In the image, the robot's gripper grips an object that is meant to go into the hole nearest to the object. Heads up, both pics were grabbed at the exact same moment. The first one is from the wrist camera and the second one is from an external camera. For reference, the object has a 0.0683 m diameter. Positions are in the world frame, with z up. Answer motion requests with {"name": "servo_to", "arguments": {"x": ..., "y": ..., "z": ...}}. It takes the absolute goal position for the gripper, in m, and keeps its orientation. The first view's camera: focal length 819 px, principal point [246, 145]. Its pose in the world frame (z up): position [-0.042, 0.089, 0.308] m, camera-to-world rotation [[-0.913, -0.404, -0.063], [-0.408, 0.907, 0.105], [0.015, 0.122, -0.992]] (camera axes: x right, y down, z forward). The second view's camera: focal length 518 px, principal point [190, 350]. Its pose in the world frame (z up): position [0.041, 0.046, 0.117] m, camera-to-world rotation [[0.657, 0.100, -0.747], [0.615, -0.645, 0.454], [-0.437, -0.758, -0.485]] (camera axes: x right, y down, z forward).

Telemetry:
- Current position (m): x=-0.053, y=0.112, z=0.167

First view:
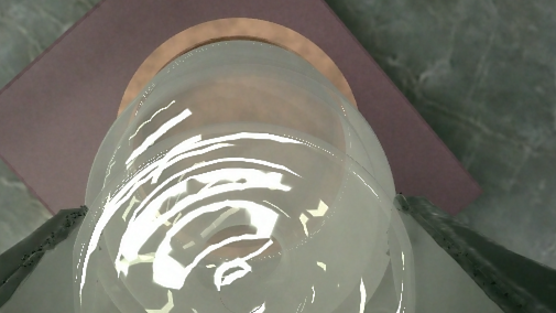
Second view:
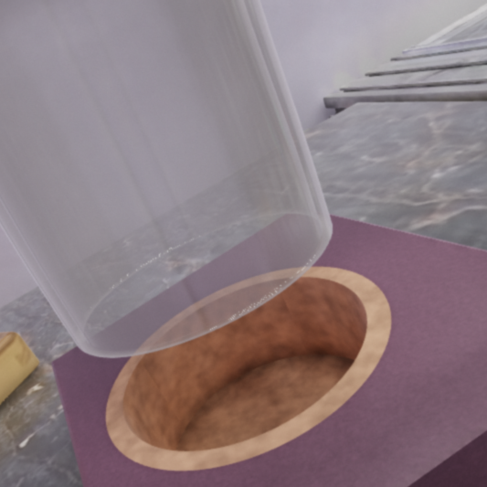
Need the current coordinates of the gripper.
x=-0.053, y=0.112, z=0.167

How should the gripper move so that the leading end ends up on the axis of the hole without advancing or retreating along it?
{"name": "servo_to", "arguments": {"x": -0.053, "y": 0.111, "z": 0.167}}
